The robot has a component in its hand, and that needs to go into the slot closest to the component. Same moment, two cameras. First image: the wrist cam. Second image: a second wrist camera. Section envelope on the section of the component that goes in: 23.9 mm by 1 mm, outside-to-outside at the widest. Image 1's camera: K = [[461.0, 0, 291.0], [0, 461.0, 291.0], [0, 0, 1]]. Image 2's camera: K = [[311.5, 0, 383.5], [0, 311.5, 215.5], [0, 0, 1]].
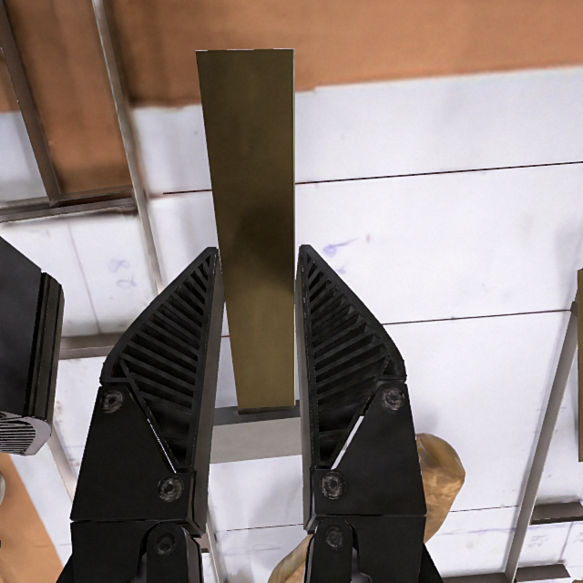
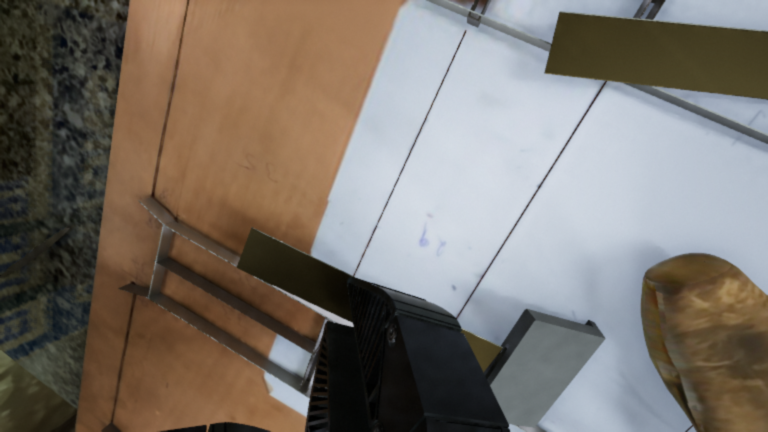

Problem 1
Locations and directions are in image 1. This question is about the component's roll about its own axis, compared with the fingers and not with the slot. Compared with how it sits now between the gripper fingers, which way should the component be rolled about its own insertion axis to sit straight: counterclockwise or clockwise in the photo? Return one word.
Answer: clockwise

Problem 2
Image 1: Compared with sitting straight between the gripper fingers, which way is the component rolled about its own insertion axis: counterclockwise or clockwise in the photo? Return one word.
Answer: counterclockwise

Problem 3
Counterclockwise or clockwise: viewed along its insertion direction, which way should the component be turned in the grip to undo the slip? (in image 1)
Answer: It should be turned clockwise in the grip.

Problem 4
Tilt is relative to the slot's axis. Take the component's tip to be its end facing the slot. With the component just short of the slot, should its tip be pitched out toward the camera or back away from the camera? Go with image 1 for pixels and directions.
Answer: Back away from the camera

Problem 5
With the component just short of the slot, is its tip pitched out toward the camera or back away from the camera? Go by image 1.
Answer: Out toward the camera

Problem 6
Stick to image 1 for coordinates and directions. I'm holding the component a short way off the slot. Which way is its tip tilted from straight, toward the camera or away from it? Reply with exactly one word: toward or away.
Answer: toward

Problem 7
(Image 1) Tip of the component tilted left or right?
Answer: Left

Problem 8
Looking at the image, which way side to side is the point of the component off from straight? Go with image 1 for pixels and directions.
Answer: Left

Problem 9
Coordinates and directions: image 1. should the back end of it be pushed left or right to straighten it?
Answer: left
